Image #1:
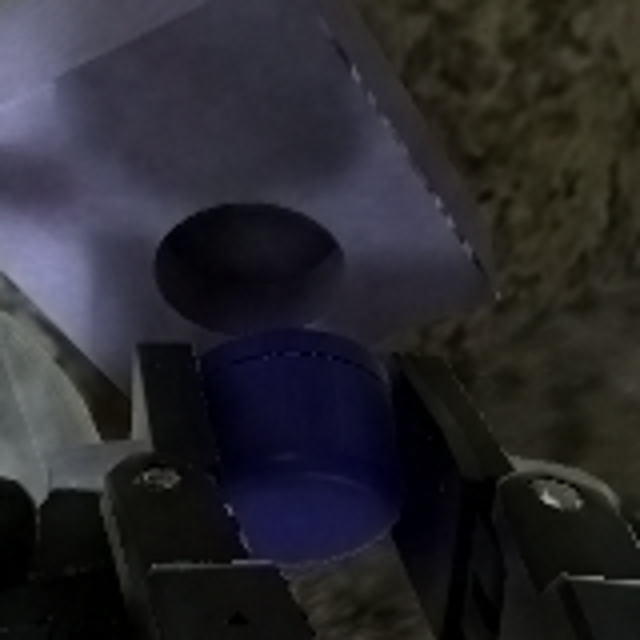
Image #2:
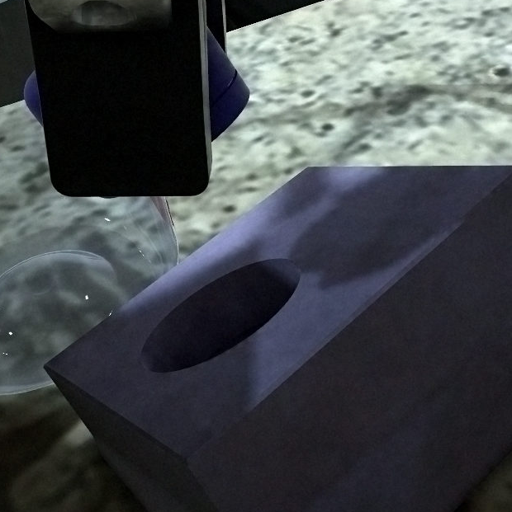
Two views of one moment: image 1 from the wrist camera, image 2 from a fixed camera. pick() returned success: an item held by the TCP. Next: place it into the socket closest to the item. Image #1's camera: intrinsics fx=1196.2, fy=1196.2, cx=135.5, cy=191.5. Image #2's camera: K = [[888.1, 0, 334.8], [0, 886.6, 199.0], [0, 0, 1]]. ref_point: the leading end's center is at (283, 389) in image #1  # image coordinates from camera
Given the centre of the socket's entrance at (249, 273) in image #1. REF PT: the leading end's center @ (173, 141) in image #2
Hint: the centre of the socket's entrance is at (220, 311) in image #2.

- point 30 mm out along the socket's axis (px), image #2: (130, 169)
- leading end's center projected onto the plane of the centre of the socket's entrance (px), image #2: (268, 299)
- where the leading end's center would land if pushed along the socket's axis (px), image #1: (282, 233)
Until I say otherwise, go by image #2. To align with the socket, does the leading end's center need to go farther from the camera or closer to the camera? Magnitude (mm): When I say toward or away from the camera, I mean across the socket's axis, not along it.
6.9 mm farther
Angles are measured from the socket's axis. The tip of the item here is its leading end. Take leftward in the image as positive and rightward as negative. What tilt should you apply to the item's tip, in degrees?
5°
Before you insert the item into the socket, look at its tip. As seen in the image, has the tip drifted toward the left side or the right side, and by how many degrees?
The right side, 5 degrees
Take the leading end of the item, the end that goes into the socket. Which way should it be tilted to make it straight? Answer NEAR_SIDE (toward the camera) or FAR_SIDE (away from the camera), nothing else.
NEAR_SIDE
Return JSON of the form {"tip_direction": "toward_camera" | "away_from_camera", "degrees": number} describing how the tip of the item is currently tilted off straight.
{"tip_direction": "away_from_camera", "degrees": 3}
